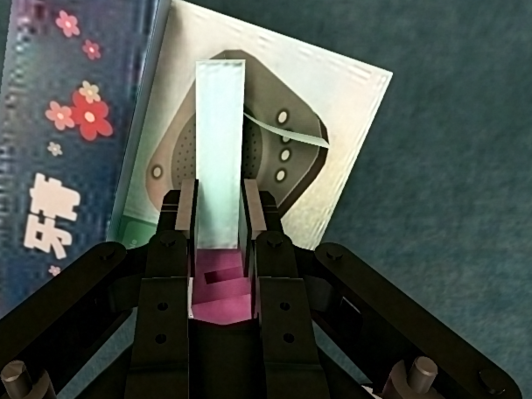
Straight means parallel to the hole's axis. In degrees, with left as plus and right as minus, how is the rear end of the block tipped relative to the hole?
-11.5°
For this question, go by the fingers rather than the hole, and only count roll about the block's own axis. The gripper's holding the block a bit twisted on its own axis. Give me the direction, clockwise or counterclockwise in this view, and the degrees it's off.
Clockwise, 5.3°
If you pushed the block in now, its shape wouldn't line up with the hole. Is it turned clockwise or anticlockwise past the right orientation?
It's turned clockwise past it.
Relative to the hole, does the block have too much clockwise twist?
Yes.
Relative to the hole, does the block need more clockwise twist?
No.
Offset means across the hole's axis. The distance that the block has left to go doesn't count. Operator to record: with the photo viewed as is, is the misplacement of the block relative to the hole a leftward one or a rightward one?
Leftward
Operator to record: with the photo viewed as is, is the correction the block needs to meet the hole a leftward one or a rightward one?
Rightward
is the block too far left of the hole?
yes
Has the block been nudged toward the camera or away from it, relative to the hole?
Away from it
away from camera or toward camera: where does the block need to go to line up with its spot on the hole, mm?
toward camera, 15.3 mm
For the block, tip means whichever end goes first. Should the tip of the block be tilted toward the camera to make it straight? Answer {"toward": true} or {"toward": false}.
{"toward": true}
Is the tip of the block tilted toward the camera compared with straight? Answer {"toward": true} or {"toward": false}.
{"toward": false}
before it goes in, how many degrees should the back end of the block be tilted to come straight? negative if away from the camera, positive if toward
-2.3°
